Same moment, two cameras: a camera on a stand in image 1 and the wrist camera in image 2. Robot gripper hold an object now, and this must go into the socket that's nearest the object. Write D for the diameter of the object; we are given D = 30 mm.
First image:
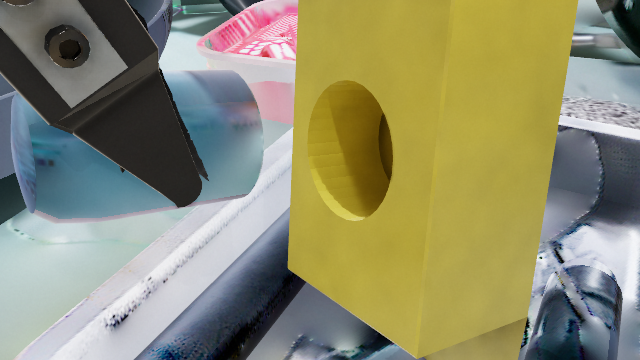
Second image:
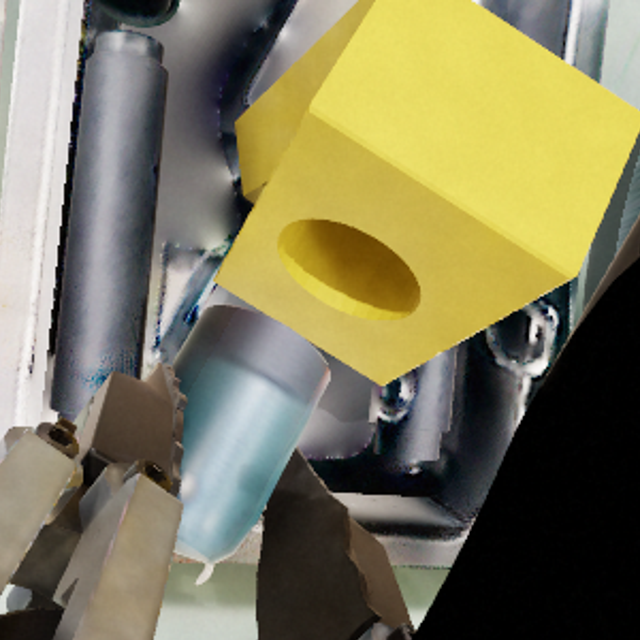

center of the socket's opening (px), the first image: (346, 151)
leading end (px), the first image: (232, 134)
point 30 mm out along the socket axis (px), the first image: (238, 162)
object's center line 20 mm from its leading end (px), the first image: (148, 142)
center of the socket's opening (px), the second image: (346, 272)
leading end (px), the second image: (266, 345)
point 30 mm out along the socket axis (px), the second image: (286, 381)
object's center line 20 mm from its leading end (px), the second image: (221, 427)
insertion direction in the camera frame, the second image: [0.48, -0.82, 0.31]
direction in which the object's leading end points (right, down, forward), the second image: [0.47, -0.83, 0.29]
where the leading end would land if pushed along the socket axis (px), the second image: (323, 245)
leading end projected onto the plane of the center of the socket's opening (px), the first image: (328, 127)
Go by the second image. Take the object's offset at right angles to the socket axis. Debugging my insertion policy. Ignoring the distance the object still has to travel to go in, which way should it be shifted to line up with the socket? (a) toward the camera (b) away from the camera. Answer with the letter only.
b
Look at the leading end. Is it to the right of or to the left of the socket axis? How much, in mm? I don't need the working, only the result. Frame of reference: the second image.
7 mm left
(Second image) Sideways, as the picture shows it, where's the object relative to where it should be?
Too far left
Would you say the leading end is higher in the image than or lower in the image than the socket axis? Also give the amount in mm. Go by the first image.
6 mm higher
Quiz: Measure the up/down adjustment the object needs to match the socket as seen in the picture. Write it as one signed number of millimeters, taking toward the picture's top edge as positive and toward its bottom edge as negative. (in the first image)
-6 mm
